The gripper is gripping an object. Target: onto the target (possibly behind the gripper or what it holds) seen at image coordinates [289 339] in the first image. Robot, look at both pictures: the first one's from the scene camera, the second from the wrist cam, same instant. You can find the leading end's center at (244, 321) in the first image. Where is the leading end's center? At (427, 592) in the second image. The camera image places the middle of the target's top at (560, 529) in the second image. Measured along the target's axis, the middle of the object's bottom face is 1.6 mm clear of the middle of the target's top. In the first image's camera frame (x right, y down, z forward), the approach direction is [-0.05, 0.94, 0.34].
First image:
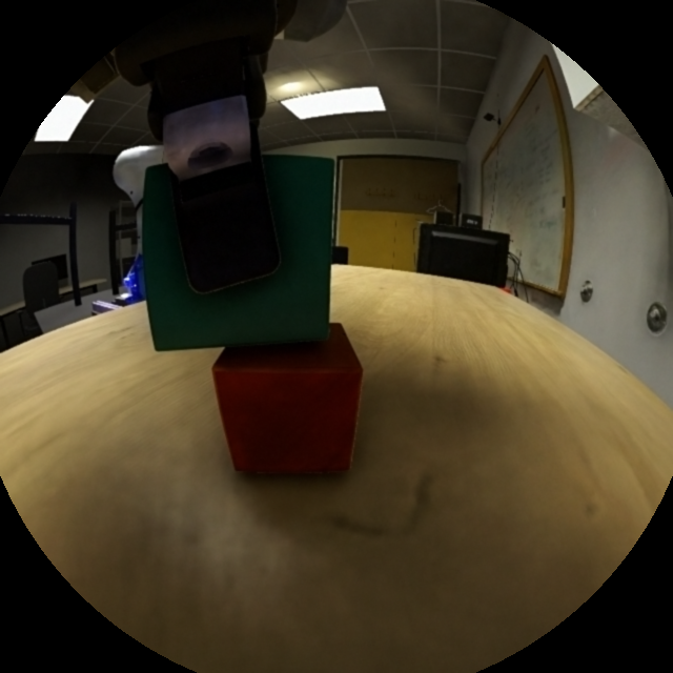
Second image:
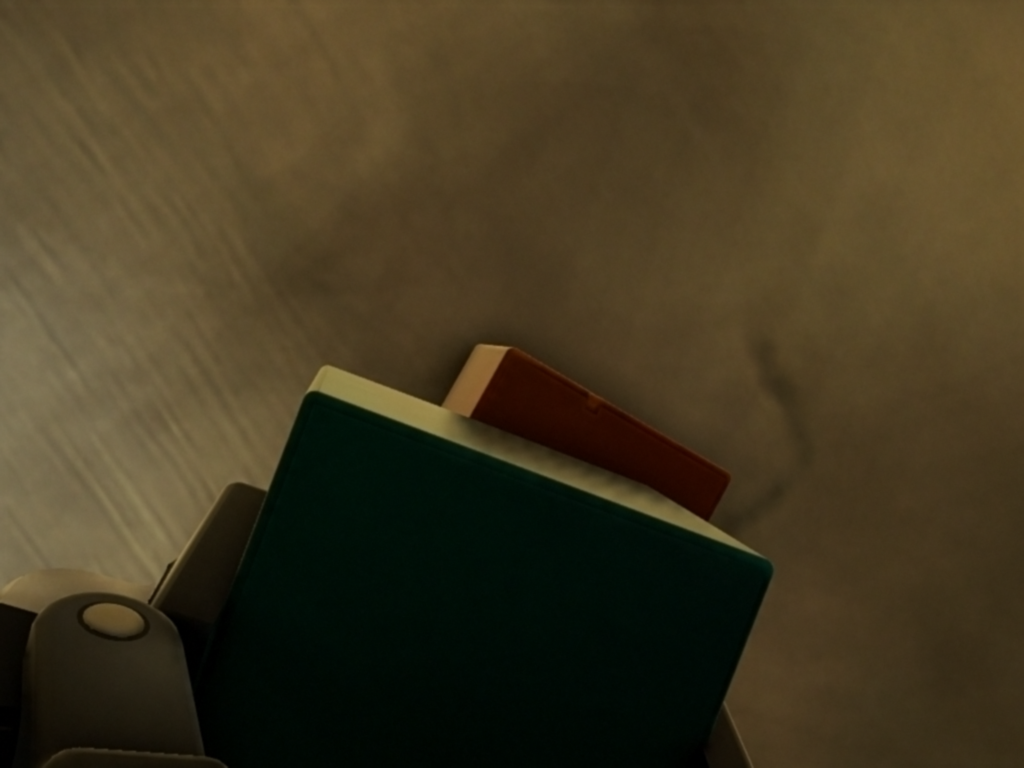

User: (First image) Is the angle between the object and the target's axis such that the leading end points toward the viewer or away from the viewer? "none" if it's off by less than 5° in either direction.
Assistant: none

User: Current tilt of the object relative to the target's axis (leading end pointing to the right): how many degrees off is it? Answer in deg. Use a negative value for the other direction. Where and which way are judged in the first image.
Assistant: +1

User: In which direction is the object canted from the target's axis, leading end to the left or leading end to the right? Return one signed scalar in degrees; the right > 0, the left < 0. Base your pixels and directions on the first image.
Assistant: +1

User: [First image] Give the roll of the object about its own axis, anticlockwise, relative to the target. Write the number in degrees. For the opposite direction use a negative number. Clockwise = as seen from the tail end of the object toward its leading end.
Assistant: +9

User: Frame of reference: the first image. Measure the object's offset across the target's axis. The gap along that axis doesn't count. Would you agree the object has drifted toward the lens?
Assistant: No

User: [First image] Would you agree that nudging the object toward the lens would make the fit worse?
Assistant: No

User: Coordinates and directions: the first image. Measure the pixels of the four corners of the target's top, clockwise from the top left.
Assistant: (241, 320), (342, 321), (365, 367), (208, 367)

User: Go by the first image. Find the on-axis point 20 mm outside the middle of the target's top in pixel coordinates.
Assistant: (289, 274)

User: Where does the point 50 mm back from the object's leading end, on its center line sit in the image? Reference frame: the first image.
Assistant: (242, 180)

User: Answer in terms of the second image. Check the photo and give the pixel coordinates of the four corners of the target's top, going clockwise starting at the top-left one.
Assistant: (511, 343), (739, 476), (608, 708), (374, 584)

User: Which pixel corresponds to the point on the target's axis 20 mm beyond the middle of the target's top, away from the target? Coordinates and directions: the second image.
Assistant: (591, 557)

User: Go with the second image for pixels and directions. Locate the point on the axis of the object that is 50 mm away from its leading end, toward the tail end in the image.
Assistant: (455, 720)

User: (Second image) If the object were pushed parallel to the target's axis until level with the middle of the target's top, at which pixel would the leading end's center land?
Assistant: (426, 590)

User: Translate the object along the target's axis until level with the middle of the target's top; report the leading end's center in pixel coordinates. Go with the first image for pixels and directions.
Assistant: (244, 326)
